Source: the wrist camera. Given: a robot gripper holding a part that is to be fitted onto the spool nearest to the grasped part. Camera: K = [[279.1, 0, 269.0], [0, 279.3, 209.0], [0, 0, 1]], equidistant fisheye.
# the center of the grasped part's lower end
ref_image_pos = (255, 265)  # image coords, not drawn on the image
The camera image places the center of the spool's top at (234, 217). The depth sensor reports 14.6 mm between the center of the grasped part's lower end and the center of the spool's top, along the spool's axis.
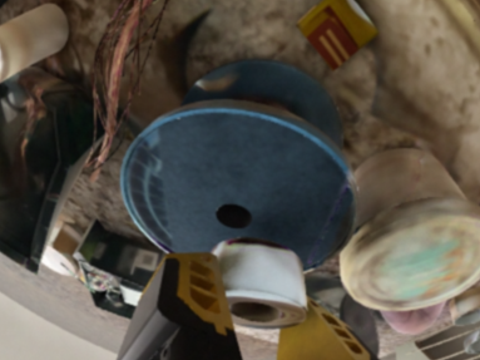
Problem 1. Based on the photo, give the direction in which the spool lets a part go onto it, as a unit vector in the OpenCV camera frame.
[0.10, -0.73, 0.68]
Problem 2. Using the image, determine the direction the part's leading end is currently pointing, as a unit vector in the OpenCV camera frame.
[0.11, -0.73, 0.68]
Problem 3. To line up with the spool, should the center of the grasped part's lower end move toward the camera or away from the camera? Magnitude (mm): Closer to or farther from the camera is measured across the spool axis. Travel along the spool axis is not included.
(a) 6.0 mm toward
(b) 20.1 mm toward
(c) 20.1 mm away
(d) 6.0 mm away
b
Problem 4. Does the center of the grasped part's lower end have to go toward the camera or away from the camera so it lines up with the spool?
Toward
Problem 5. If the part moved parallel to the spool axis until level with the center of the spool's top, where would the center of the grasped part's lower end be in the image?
(259, 244)
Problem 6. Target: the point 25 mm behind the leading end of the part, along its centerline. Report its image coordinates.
(249, 305)
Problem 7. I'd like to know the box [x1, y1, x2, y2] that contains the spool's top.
[126, 111, 354, 275]
